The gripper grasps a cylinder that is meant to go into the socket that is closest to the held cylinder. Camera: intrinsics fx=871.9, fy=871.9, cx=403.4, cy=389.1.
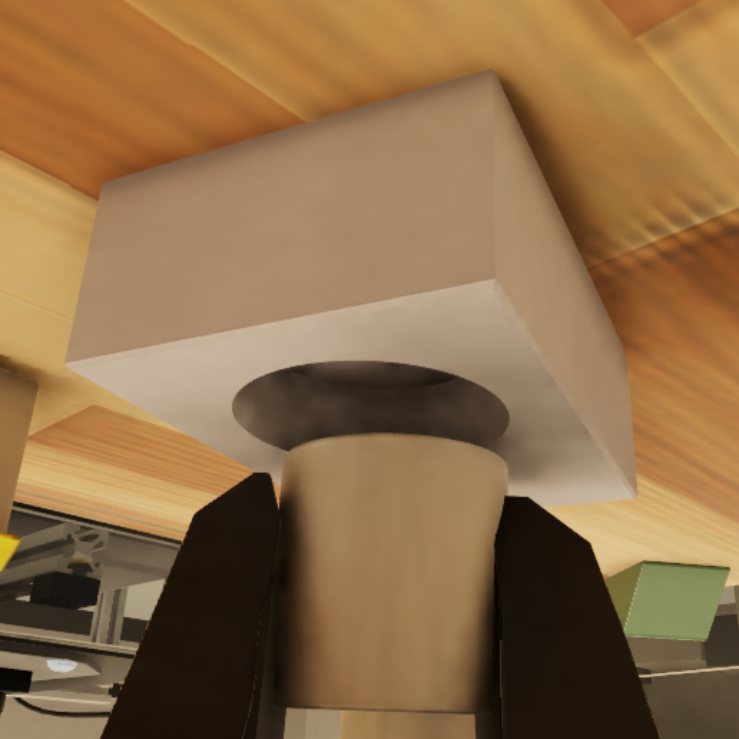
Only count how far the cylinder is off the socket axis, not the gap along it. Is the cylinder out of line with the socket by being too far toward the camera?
No
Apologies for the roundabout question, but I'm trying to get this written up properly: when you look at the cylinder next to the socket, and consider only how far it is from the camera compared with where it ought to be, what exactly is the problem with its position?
It's too far from the camera
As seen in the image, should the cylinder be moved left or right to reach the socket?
Left
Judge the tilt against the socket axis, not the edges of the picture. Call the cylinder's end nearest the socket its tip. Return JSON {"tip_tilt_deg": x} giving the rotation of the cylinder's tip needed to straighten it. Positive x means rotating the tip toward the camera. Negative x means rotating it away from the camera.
{"tip_tilt_deg": -4}
